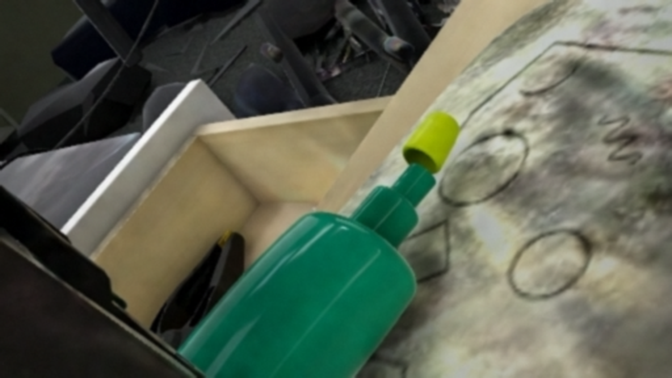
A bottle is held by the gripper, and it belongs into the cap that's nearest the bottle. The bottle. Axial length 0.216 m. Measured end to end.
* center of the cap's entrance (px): [420, 161]
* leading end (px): [423, 174]
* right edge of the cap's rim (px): [435, 170]
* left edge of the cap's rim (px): [404, 151]
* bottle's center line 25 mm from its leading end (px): [364, 242]
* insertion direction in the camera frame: [0.51, -0.74, 0.44]
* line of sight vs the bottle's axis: 70°
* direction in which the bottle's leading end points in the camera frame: [0.64, -0.72, 0.27]
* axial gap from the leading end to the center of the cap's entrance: 2.2 mm
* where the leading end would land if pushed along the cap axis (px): [427, 168]
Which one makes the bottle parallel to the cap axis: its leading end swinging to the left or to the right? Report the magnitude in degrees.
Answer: 8° left
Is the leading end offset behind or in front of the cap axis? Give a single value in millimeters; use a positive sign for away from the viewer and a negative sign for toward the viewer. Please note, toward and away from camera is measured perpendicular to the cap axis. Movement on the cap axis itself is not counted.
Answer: 1.2
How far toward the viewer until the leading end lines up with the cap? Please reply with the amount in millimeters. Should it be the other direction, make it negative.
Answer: 1.2
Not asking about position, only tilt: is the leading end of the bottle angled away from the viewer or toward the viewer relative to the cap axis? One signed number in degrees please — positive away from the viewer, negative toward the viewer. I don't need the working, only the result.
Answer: -10
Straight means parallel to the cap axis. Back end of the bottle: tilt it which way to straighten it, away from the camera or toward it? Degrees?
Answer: Toward the camera, 10°
